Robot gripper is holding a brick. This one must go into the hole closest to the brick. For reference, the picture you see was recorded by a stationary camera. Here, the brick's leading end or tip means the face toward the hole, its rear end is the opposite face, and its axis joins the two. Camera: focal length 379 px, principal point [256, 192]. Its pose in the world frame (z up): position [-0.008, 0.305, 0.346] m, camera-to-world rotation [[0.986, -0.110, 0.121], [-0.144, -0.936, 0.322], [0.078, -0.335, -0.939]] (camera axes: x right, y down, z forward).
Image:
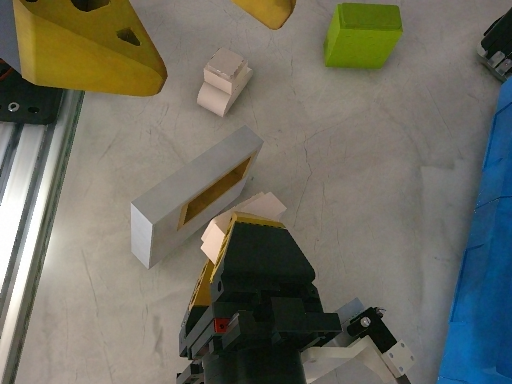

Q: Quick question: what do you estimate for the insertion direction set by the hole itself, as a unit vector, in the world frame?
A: [-0.61, 0.79, 0.00]
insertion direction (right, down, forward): [-0.72, -0.67, 0.18]
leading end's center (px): [232, 214]

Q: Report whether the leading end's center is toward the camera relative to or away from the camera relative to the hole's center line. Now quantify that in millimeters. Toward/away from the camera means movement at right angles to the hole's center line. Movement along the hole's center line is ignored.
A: Unclear from this view: probably between 9.0 mm toward and 5.0 mm away. A closer look or another angle would help.

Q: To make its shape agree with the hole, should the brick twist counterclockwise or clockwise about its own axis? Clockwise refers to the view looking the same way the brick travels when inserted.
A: counterclockwise

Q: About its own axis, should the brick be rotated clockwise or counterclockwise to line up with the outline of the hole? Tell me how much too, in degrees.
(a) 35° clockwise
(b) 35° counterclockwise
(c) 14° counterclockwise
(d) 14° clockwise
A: c

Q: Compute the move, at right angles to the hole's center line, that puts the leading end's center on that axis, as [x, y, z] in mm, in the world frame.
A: [3.8, 3.0, 2.9]

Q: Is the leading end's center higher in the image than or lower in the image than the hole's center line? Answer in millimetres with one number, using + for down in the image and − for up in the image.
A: 5.4

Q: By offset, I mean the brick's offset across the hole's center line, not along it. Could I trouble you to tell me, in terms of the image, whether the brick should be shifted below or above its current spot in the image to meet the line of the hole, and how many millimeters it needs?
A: Above, 5.4 mm

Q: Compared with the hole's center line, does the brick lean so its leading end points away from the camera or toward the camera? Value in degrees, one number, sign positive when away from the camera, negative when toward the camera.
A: 4

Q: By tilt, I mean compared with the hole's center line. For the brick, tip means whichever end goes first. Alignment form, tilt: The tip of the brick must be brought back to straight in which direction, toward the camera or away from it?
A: The tip must be brought back 4° toward the camera.
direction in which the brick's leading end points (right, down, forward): [-0.67, -0.70, 0.25]
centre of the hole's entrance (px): [217, 189]
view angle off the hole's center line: 75°

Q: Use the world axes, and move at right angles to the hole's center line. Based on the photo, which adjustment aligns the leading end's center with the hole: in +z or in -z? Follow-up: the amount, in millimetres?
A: Can't tell exactly from this view: probably between 3.0 mm -z and 7.0 mm +z. I'd look again from closer, or from another side.
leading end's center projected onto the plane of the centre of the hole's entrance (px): [213, 195]
